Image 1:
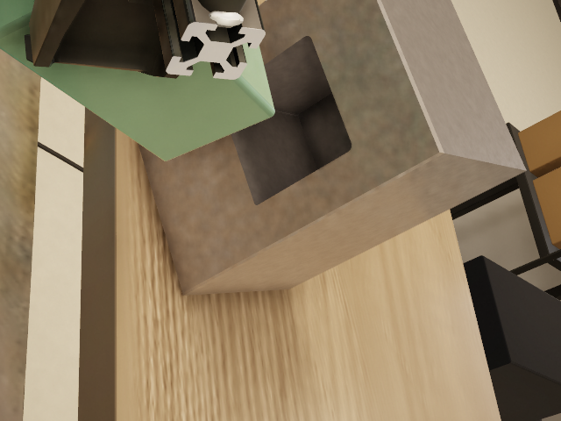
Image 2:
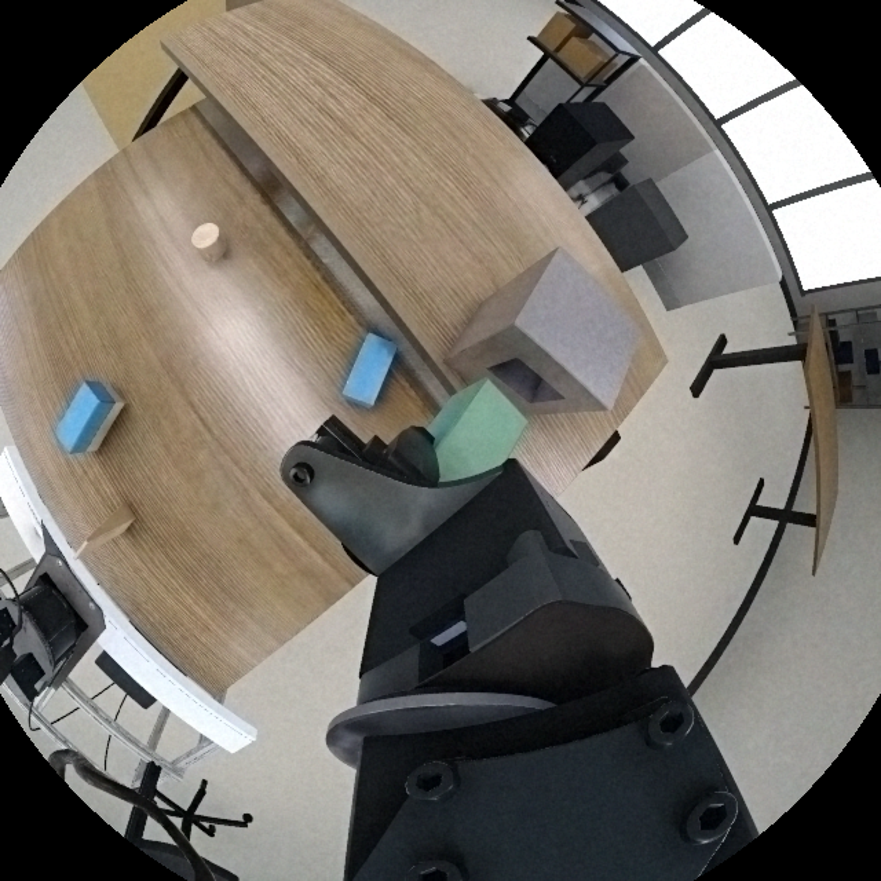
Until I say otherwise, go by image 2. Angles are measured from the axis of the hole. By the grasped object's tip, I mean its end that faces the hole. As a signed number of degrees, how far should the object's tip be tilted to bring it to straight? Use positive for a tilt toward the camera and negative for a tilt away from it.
+19.4°
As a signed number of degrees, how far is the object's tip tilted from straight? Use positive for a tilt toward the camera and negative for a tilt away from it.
-19.4°
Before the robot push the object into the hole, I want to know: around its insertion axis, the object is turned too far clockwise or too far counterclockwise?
Too far clockwise
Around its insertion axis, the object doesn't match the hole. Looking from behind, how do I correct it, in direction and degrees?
Counter-clockwise by 1.7°
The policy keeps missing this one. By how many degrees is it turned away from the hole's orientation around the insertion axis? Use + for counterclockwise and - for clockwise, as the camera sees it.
-1.7°
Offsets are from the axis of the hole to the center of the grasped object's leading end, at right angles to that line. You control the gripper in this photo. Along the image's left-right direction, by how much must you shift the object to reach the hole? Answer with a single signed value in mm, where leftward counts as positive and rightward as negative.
-8.9 mm
